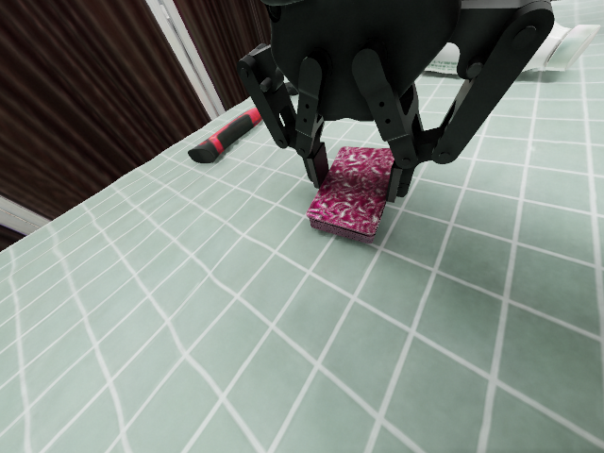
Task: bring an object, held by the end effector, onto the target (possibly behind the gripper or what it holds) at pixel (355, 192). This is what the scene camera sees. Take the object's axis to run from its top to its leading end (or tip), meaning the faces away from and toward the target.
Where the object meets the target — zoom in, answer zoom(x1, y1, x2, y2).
zoom(320, 130, 490, 300)
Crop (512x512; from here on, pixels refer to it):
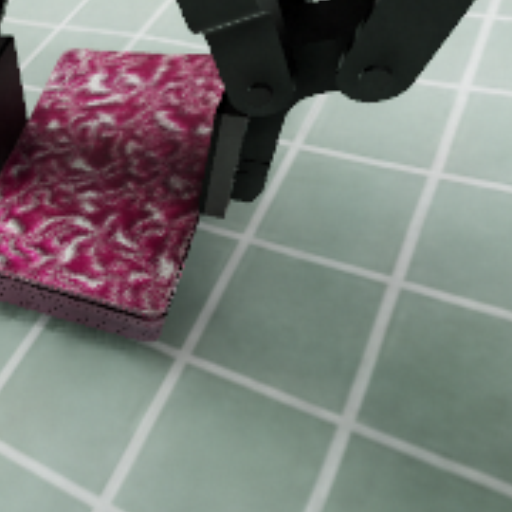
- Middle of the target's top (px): (106, 188)
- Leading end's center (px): (104, 167)
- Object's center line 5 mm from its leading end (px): (104, 155)
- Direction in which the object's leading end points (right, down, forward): [0.28, 0.47, 0.84]
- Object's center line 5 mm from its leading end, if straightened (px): (105, 153)
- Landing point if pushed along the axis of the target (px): (104, 194)
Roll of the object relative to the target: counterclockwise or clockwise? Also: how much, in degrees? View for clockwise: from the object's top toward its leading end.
0 degrees
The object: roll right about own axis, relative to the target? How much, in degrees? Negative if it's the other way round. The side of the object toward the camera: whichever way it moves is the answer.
0
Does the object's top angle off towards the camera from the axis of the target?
Yes
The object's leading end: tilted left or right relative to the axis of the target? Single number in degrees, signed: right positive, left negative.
3
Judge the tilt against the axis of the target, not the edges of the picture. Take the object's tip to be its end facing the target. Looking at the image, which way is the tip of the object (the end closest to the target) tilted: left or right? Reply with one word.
right
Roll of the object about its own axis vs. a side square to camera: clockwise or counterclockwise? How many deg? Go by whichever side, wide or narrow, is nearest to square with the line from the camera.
Clockwise, 21 degrees
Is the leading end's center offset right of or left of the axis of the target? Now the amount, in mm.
Left, 0.5 mm
